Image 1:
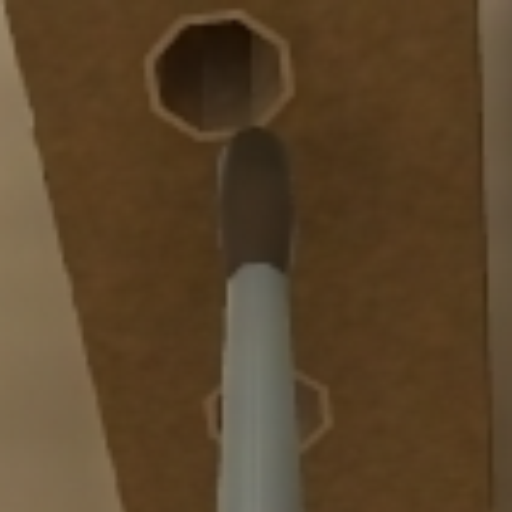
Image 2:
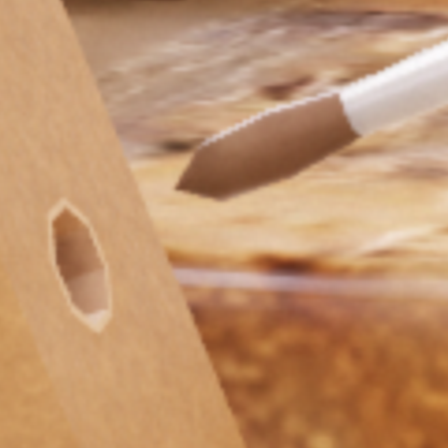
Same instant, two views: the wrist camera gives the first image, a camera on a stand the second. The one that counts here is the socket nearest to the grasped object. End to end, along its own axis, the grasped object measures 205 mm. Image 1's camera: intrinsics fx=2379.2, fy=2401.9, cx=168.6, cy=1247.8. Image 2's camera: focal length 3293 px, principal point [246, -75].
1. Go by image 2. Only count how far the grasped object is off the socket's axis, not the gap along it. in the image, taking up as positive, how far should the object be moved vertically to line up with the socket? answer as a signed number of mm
-3.8 mm

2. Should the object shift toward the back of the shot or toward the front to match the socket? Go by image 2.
Toward the front

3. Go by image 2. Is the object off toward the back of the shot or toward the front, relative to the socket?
Toward the back

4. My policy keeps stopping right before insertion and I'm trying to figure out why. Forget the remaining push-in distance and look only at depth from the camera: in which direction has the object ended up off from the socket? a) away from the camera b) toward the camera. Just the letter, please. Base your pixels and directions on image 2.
a

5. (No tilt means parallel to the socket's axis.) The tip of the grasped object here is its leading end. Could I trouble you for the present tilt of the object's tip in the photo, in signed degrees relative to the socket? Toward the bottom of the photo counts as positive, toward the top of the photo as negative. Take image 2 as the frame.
+4.3°

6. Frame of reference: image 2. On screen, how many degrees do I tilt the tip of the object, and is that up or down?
4.3°, up

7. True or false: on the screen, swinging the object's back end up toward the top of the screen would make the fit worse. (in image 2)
True
